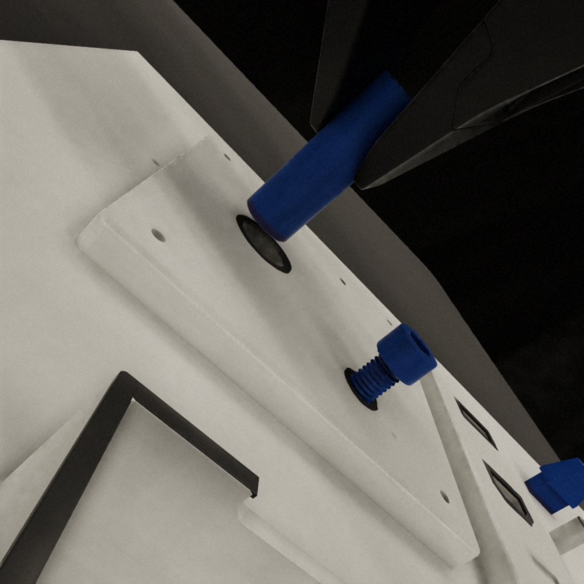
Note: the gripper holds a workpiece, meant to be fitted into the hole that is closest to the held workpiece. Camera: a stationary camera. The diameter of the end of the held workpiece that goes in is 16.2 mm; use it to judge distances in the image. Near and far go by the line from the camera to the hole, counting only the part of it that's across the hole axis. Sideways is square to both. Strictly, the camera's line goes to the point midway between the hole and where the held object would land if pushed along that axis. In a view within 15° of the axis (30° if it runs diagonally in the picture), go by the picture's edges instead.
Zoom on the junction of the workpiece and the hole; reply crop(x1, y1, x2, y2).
crop(190, 0, 450, 260)
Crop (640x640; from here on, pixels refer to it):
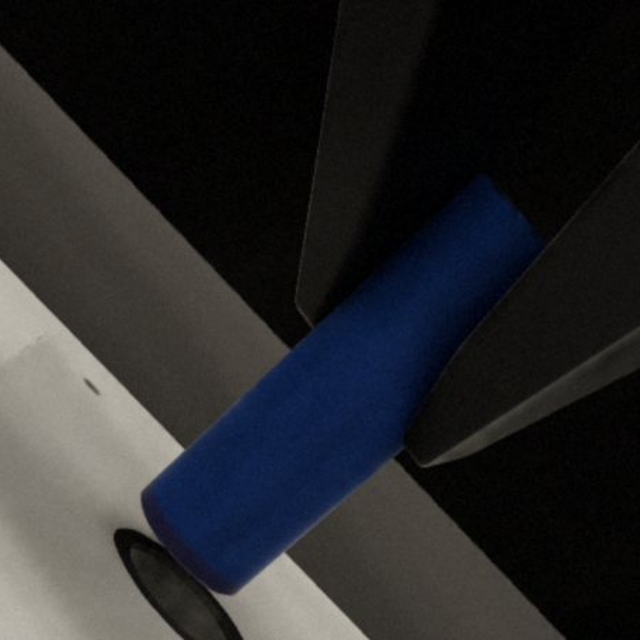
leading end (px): [187, 544]
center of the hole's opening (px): [183, 599]
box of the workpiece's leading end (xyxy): [137, 490, 234, 598]
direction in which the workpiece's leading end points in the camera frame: [-0.73, 0.60, 0.33]
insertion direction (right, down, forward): [-0.72, 0.62, 0.30]
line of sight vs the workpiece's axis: 73°

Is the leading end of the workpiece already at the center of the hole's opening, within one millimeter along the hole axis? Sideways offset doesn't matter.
no
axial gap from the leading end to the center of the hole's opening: 4.2 mm
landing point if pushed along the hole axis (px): [162, 568]

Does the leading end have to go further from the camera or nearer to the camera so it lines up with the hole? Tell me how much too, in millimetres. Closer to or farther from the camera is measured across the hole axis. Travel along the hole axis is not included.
nearer, 2.3 mm

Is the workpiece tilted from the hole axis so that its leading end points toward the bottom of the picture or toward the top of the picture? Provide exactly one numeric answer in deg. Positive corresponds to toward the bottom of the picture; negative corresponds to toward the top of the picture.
-1

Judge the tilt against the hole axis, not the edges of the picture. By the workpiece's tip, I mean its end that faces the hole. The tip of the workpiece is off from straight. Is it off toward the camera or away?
away

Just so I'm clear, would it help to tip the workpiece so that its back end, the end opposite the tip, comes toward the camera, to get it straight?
No
